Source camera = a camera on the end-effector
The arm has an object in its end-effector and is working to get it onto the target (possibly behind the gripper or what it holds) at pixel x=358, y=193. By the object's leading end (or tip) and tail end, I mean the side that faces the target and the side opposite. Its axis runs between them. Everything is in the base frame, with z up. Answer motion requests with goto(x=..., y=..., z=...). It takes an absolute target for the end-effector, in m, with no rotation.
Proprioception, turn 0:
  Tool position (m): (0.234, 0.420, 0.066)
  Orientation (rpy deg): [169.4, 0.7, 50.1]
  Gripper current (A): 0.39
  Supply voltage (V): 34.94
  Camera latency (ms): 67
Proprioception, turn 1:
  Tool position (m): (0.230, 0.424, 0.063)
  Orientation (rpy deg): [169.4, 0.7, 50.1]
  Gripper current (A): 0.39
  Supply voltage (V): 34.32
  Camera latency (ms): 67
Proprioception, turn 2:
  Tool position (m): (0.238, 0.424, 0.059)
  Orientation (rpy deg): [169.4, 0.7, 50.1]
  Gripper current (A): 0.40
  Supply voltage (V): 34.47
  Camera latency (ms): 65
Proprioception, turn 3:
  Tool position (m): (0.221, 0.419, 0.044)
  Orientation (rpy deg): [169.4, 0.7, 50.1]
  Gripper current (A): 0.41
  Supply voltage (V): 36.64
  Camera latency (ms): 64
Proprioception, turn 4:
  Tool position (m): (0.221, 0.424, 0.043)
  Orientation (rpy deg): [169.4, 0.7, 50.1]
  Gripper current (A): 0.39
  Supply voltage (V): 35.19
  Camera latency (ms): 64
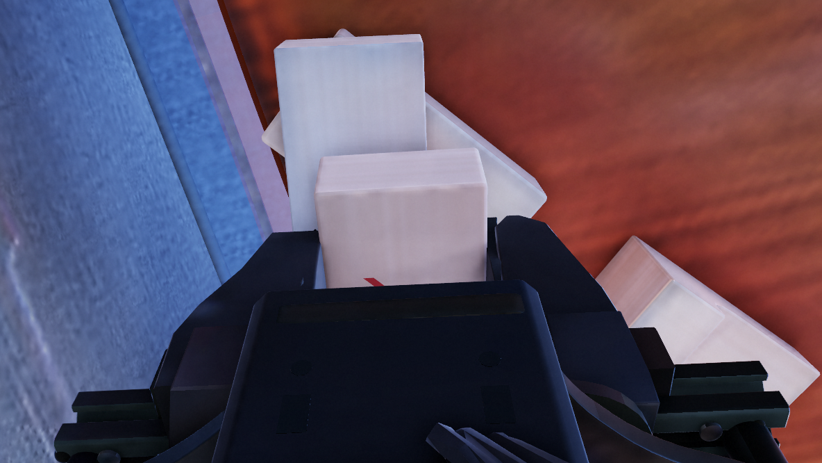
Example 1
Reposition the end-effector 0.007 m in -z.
goto(x=0.221, y=0.424, z=0.036)
